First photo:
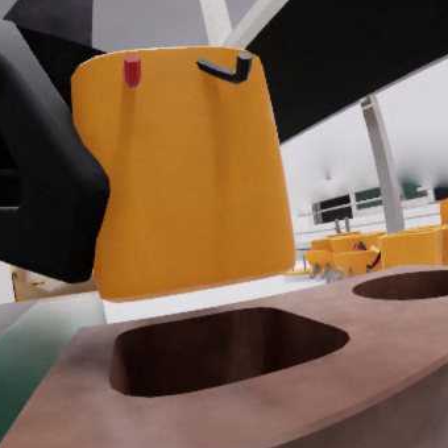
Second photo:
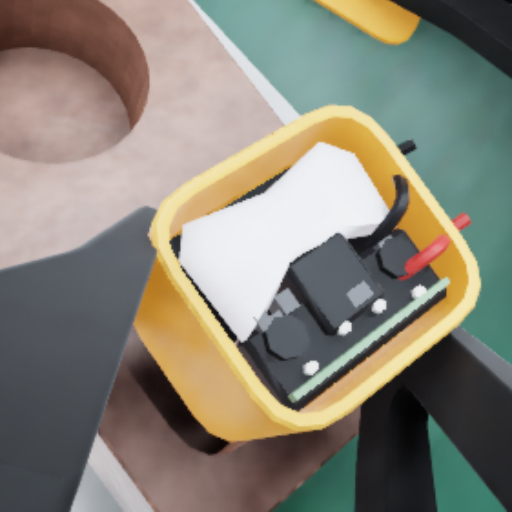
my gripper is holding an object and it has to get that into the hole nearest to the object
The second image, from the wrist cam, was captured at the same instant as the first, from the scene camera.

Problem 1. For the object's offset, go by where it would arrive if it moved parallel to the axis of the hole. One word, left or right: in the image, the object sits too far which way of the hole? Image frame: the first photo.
left

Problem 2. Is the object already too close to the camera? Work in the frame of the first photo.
No

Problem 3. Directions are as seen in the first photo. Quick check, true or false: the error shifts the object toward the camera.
False

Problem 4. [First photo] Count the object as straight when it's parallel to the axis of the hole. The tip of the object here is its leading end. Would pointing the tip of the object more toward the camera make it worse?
Yes

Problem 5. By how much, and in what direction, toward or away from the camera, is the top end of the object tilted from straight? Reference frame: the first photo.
2° away from the camera

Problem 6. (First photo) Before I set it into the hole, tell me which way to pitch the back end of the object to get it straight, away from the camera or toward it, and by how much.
Toward the camera by 2°
